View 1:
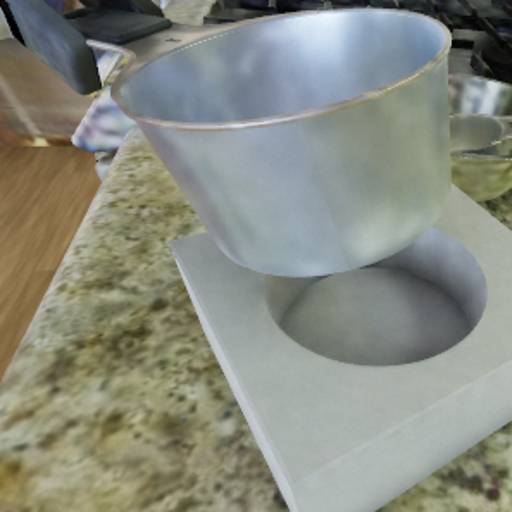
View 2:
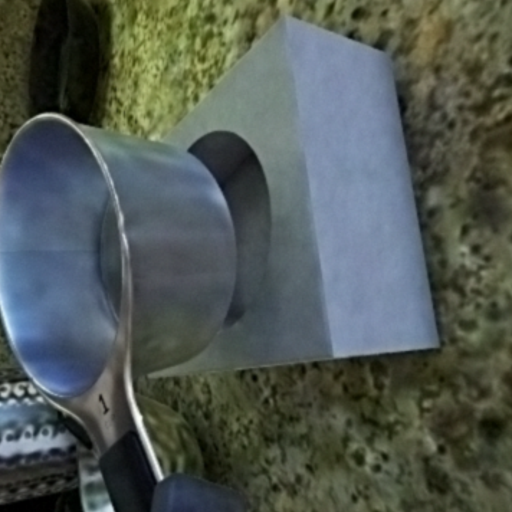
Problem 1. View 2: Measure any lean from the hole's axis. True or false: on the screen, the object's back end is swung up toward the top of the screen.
False
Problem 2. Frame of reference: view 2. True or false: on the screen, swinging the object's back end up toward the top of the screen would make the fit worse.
False
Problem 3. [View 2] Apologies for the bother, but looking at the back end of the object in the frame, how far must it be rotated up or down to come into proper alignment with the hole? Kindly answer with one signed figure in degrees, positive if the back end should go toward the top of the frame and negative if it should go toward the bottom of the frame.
+3.2°
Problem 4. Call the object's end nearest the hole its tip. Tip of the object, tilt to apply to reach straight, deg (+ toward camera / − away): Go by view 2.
11.9°
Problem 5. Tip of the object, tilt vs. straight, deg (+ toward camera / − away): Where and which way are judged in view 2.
-11.9°
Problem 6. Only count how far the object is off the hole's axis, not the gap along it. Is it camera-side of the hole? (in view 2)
Yes.
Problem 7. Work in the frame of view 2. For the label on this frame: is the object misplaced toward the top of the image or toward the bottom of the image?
Bottom
